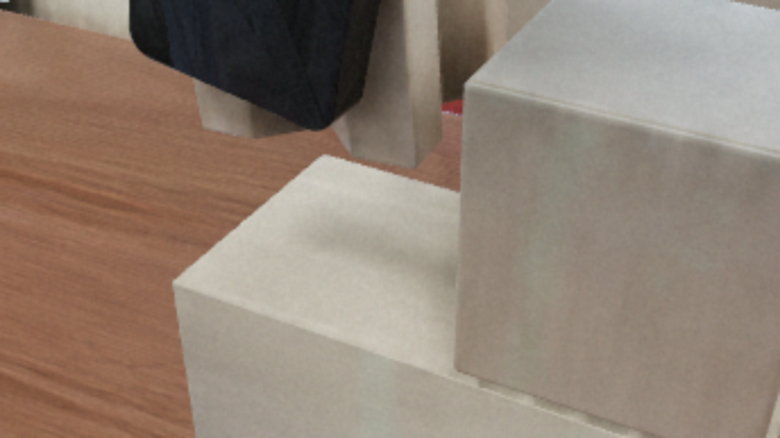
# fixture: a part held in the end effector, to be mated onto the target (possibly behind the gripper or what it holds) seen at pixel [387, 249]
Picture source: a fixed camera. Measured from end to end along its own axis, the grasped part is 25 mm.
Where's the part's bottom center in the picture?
(364, 100)
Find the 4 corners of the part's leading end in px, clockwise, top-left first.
(199, 130), (325, 46), (511, 73), (415, 171)
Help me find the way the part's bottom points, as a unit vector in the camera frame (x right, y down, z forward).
[0.01, 0.86, 0.51]
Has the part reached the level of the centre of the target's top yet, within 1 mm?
no
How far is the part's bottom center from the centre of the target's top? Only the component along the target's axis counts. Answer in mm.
15 mm
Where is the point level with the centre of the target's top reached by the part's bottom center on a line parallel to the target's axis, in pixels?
(366, 214)
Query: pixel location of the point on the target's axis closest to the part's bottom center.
(386, 132)
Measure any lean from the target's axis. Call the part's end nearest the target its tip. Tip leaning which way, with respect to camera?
Toward the camera.
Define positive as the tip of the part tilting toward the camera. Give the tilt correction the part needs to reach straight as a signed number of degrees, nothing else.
-3
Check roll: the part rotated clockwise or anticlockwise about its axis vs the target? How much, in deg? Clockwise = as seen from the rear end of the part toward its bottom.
0 degrees
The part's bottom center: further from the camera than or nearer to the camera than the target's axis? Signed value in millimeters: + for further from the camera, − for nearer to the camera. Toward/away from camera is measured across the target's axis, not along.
+7
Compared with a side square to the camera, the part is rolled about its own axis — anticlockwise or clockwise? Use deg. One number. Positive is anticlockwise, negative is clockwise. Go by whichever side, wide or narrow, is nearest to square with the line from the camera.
-31
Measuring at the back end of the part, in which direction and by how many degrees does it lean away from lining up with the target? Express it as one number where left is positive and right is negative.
+4°
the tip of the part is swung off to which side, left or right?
right
